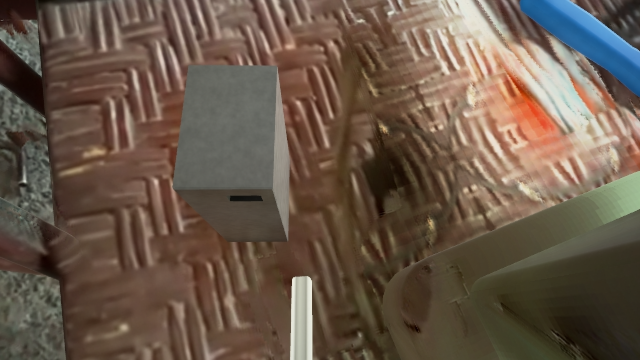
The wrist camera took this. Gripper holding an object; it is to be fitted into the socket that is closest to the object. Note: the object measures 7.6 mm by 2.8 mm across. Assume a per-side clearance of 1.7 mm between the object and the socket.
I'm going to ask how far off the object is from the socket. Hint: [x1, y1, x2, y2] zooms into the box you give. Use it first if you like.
[140, 120, 380, 360]
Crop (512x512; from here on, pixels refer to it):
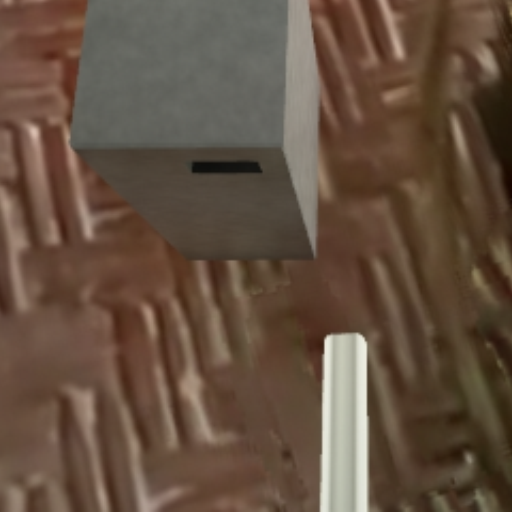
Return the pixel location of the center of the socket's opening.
(224, 167)
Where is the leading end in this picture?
(345, 336)
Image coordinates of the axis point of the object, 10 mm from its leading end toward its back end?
(345, 411)
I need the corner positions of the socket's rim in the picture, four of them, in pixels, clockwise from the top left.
(183, 161), (258, 160), (263, 173), (191, 173)
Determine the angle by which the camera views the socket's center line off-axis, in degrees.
72.4
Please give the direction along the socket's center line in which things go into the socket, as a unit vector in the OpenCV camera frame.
[-0.01, -0.94, 0.35]
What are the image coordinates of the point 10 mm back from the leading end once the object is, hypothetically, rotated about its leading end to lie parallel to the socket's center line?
(345, 412)
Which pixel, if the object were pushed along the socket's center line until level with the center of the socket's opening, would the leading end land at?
(346, 163)
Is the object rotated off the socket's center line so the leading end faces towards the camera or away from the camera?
Away
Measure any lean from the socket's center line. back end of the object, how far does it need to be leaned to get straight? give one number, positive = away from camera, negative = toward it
+8.4°
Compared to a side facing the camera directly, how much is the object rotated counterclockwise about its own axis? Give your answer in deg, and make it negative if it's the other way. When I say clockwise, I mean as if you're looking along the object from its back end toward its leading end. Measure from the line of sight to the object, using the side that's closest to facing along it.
10.2
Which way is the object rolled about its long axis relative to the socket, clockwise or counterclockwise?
Counterclockwise
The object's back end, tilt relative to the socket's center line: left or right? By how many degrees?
0.8° left
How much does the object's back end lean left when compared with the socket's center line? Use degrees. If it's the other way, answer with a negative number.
0.8
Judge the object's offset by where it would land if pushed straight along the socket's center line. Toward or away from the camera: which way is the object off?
Toward the camera
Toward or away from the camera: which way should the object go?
Away from the camera
